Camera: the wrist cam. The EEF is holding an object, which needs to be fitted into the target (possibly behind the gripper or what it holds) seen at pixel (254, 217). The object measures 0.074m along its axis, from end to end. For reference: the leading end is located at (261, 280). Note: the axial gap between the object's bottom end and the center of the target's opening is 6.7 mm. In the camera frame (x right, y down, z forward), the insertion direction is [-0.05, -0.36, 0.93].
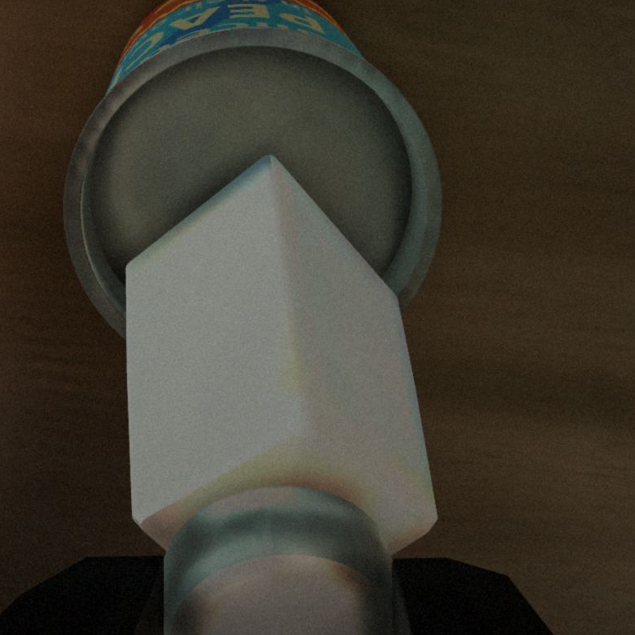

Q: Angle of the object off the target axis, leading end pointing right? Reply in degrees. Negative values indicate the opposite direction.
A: 0.9

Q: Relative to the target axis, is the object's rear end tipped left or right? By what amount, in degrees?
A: Left, 0.9°

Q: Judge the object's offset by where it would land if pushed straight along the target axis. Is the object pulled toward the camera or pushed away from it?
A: pushed

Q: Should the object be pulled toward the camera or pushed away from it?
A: pulled

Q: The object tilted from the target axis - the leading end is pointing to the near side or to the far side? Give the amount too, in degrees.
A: Near side, 7.9°

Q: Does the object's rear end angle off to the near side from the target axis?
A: No

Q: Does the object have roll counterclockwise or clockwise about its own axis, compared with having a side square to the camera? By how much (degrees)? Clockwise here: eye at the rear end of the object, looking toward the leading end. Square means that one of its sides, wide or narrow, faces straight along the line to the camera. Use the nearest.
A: Counterclockwise, 33.7°

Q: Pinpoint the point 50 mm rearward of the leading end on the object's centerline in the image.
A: (280, 488)

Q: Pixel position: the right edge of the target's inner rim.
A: (426, 197)

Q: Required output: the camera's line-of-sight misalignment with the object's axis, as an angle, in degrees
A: 32.7°

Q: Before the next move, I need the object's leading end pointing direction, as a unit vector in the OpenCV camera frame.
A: [-0.05, -0.48, 0.87]

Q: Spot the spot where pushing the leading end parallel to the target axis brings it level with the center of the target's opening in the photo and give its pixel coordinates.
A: (259, 264)
